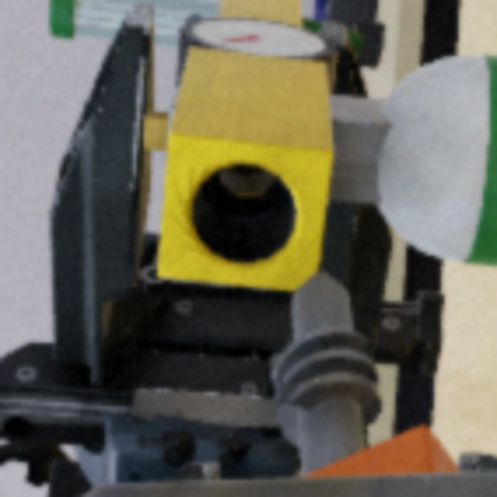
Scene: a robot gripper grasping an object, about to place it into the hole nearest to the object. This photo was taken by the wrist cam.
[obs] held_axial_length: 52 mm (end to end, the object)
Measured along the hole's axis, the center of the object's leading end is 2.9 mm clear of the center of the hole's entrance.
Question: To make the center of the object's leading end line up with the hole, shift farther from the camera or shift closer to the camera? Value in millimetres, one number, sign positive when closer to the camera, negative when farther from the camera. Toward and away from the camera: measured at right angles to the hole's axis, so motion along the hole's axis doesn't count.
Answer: 7
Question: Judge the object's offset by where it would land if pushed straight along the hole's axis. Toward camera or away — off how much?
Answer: 7 mm away from the camera.
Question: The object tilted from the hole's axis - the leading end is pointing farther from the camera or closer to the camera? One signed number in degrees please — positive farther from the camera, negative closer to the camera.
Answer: -15.2
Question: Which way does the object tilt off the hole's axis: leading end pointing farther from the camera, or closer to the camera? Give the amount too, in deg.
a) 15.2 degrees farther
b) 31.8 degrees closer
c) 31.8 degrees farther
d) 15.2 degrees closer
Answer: d
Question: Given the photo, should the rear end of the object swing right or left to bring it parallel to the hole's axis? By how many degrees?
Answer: left, 1.1 degrees
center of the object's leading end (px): (319, 279)
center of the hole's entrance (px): (243, 215)
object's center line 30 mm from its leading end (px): (332, 449)
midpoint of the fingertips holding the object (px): (339, 474)
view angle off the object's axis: 38.4 degrees
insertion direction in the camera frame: [-0.07, -0.42, 0.90]
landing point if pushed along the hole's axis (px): (318, 269)
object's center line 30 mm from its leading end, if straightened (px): (327, 390)
